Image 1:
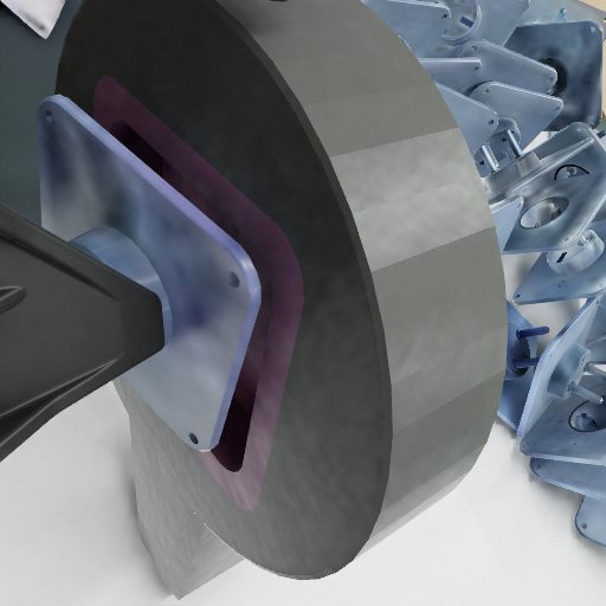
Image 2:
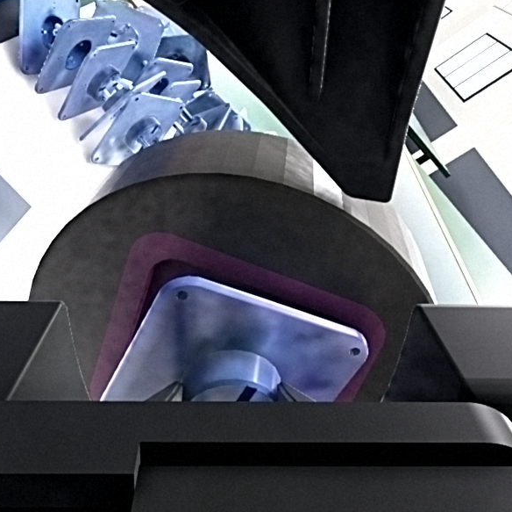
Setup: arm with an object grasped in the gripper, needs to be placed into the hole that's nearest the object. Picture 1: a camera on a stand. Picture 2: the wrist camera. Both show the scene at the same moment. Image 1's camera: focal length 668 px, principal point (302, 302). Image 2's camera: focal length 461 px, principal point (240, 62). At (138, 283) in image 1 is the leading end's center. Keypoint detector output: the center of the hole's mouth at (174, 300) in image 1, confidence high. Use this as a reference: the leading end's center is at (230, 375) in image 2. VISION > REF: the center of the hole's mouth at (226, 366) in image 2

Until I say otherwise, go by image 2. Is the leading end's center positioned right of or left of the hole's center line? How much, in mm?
right, 1.9 mm
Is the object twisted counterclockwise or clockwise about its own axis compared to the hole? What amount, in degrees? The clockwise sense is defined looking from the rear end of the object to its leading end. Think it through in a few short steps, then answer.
Across its leading end, its midline runs from (129, 344) to (323, 402)
Matched to the hole, that would run from (125, 355) to (329, 393)
So it's rolled about 8° clockwise
So: clockwise, 8 deg
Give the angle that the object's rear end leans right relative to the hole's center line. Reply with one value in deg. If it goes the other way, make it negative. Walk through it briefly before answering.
Leading end at (230, 375)
10 mm back along its center line: (230, 409)
If it were straight, that would be at (224, 407)
The difference has a component of 6.3 px right
At about 3.54 px/mm, that's 6.3 / 3.54 = 1.8 mm
Its rear end leans asin(1.8 / 10) = 10° that way, so its leading end points left
So: 10
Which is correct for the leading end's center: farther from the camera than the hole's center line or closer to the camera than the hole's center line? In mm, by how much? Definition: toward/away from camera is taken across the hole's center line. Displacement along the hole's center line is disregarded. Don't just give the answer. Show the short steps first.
Image 2: leading end at (230, 375), hole at (226, 366)
Image 1: leading end at (138, 283), hole at (174, 300)
Let g be the gap along the axis, d the offset away from image 2's camera, and s the offset to the right in image 2
s ≈ 1.9 mm
In image 2 it looks 1.8 mm out along the axis: 0.77 g + 0.64 d = 1.8
In image 1 it looks -6.0 mm across the axis (down is positive): 0.81 d + 0.59 s = -6.0
Solving: g = 9.6 mm, d = -8.8 mm
So: closer, 8.8 mm
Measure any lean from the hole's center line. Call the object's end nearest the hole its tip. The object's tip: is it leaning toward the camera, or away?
toward
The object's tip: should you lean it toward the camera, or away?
away
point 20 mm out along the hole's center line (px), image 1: (95, 327)
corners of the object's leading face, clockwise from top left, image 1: (47, 76), (273, 269), (215, 458), (53, 293)
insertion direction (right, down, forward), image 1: [0.77, -0.30, 0.56]
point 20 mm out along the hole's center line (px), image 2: (214, 428)
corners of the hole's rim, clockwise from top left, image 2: (155, 250), (362, 327), (288, 470), (108, 399)
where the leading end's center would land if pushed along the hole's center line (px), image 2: (235, 347)
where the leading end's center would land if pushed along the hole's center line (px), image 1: (177, 272)
